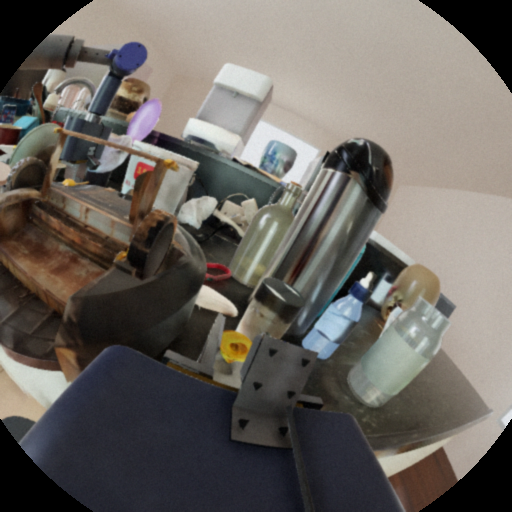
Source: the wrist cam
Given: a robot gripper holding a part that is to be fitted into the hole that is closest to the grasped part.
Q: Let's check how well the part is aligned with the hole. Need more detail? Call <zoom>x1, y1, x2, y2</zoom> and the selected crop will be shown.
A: <zoom>180, 310, 280, 410</zoom>
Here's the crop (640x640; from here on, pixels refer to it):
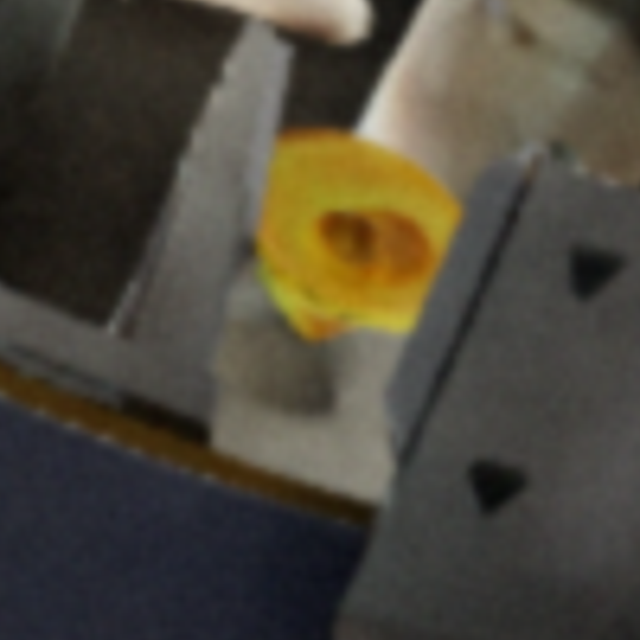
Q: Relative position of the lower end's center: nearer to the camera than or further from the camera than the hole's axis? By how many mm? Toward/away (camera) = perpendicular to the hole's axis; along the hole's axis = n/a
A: 5.1 mm nearer
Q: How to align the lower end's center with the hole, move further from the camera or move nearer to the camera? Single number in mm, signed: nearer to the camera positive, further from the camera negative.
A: -5.1
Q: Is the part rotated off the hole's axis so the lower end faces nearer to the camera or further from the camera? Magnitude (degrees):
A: 1° nearer
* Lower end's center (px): [317, 295]
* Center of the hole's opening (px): [284, 348]
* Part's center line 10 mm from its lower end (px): [343, 253]
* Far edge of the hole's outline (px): [315, 301]
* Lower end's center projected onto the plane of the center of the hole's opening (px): [269, 367]
